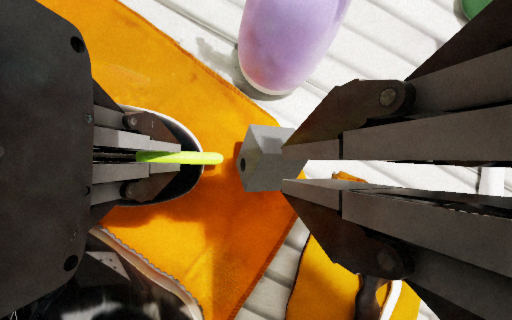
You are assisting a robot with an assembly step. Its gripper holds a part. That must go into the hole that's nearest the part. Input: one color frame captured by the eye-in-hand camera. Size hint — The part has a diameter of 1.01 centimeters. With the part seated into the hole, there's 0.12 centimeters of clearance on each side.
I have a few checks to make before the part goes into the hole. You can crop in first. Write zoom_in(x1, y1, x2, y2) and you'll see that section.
zoom_in(180, 130, 280, 230)
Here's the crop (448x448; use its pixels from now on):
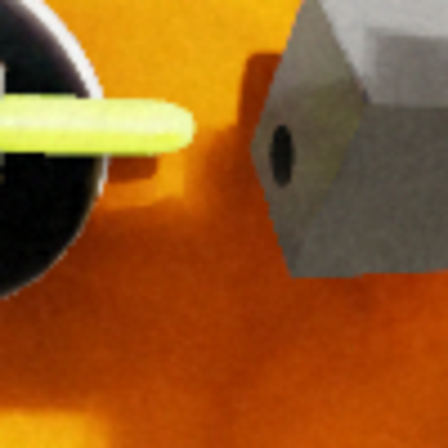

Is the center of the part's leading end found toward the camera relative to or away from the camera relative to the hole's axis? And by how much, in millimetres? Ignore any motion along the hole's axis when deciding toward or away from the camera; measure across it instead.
Hard to tell from this view: somewhere between 1 mm away and 12 mm away. I'd look again from closer, or from another side.

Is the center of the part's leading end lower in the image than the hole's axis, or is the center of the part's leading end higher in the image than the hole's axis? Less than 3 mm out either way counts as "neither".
Higher

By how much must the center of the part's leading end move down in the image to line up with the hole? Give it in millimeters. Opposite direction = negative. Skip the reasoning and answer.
5
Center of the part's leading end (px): [189, 128]
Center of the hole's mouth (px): [281, 155]
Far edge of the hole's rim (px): [270, 155]
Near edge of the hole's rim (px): [294, 156]
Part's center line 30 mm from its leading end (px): [25, 123]
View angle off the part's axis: 73°
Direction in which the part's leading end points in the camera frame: [0.90, 0.03, 0.44]

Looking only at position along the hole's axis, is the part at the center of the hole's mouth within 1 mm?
No
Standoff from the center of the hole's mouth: 17 mm
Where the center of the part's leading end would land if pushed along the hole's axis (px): [274, 129]
